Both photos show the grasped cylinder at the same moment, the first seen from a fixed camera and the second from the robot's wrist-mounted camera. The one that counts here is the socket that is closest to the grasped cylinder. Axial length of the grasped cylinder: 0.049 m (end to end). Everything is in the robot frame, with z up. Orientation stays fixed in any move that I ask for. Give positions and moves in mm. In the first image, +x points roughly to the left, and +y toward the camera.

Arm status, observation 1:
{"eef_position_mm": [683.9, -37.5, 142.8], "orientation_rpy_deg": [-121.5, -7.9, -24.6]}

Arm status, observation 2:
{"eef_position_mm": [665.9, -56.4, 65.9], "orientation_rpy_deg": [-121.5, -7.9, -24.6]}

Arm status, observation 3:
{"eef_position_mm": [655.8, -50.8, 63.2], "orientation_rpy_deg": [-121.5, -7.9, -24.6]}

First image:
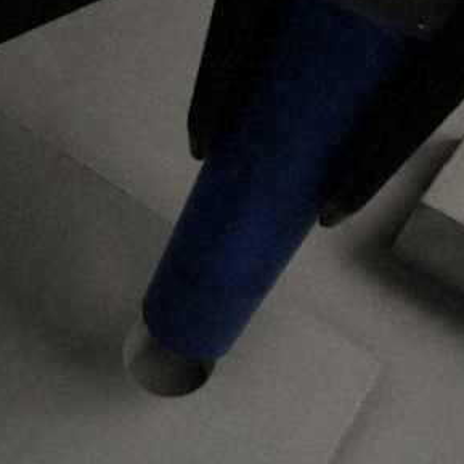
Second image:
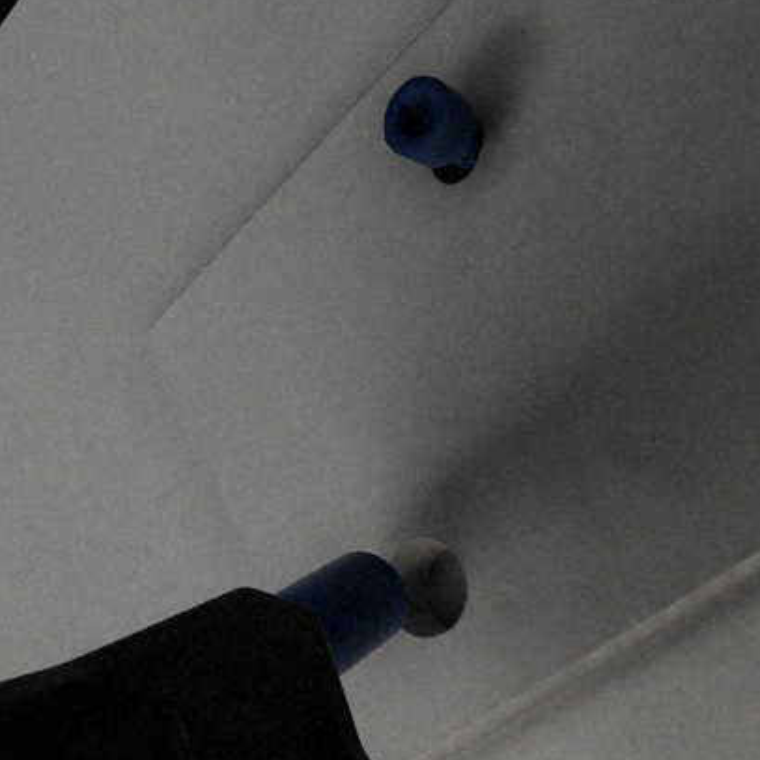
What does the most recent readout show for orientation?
[-121.5, -7.9, -24.6]
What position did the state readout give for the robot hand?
[655.8, -50.8, 63.2]
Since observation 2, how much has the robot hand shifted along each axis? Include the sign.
[-10.1, 5.6, -2.7]
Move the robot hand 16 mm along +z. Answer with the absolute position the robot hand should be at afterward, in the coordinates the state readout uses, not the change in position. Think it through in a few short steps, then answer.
Now at [655.8, -50.8, 63.2]
Move by [0.0, 0.0, 16.0]
x: 655.8 + 0.0 = 655.8
y: -50.8 + 0.0 = -50.8
z: 63.2 + 16.0 = 79.2
So: [655.8, -50.8, 79.2]
